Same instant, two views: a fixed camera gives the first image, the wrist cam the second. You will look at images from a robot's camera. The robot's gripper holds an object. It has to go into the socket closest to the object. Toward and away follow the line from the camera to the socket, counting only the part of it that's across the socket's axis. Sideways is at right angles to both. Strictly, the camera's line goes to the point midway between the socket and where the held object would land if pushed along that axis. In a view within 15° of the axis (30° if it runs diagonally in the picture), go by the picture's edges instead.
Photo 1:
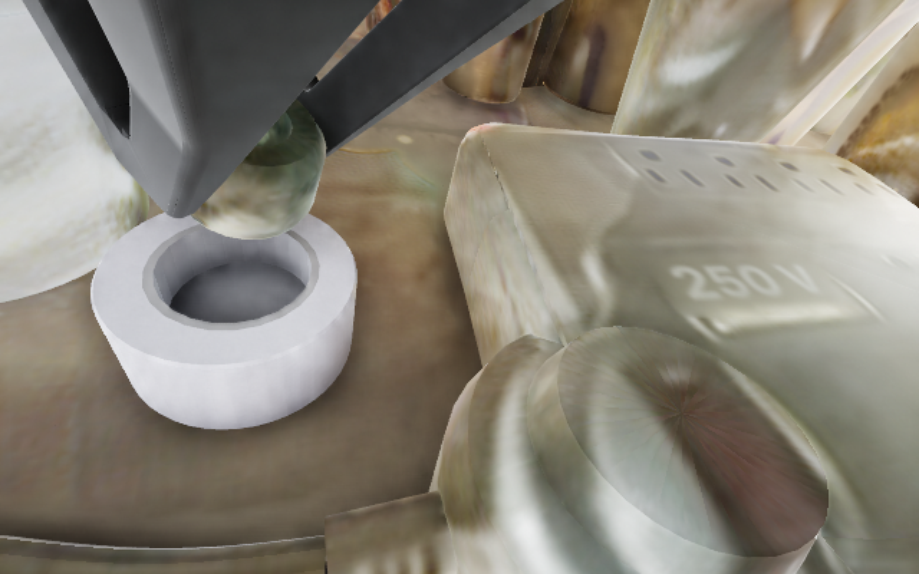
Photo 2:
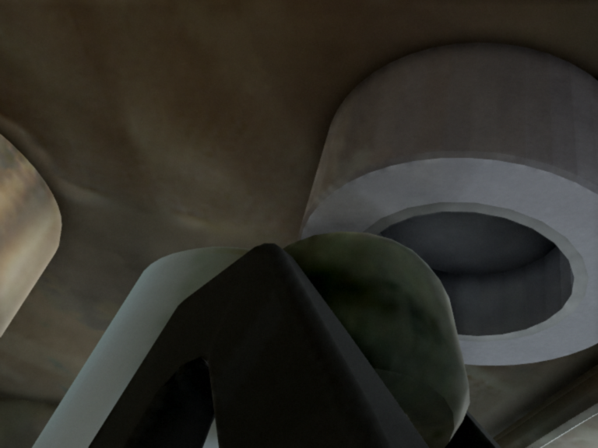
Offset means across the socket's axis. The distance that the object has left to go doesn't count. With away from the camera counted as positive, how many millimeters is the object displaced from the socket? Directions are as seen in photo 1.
13.1 mm
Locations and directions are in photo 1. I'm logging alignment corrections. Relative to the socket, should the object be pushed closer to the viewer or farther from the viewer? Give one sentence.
It should be pushed closer to the viewer.
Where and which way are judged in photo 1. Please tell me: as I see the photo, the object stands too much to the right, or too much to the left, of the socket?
Too much to the right
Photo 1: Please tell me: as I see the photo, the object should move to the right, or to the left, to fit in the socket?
To the left
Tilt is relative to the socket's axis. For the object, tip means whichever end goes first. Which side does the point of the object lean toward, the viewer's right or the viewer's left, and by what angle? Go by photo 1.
The viewer's left, 8°
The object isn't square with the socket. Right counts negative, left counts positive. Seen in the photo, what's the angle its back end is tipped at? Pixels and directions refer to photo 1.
-8°
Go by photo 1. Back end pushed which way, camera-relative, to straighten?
Away from the camera.
